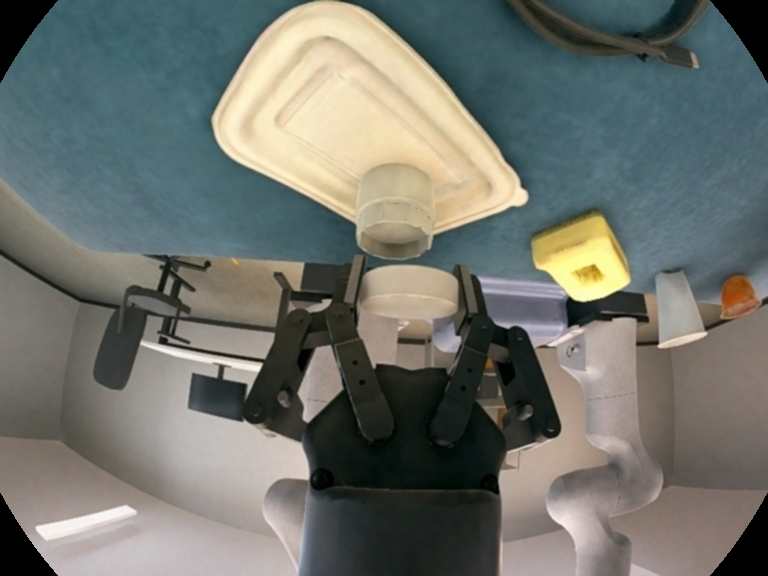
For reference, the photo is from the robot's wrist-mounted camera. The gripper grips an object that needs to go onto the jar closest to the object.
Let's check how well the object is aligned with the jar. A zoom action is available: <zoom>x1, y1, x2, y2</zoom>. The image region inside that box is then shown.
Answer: <zoom>310, 140, 530, 360</zoom>
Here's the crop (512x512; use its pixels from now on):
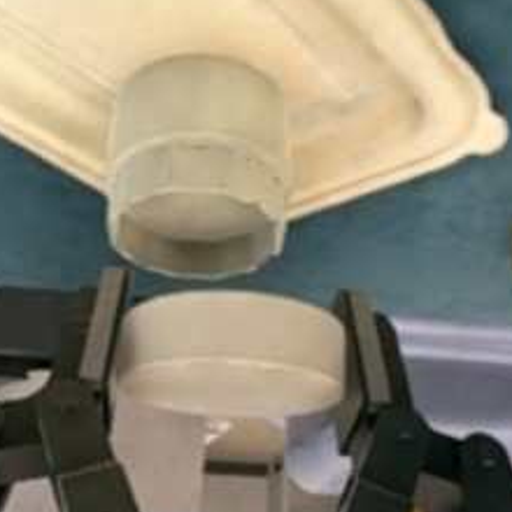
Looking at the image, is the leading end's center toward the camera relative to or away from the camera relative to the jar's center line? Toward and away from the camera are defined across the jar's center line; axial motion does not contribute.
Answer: toward
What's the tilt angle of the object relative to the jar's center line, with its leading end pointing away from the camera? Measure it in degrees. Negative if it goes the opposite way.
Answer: -5
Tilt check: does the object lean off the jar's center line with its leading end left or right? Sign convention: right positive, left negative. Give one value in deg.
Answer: +1
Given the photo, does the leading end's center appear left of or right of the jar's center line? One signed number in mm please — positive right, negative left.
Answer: +11
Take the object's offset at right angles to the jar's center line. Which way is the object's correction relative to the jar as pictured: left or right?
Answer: Left
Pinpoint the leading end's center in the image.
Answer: (233, 330)
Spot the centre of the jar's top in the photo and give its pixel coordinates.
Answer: (195, 238)
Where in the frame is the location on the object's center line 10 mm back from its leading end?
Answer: (231, 370)
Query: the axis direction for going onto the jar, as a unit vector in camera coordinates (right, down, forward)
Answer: [0.06, -0.93, 0.37]
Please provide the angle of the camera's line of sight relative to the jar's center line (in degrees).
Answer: 59
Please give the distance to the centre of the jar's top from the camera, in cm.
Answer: 18.5 cm
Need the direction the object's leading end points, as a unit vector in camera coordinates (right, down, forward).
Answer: [0.07, -0.95, 0.30]
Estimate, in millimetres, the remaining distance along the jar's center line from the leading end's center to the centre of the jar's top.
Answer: 28 mm
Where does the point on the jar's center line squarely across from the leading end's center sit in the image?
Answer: (190, 334)
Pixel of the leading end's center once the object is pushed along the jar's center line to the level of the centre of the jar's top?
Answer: (236, 232)
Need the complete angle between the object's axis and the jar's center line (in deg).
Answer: 5
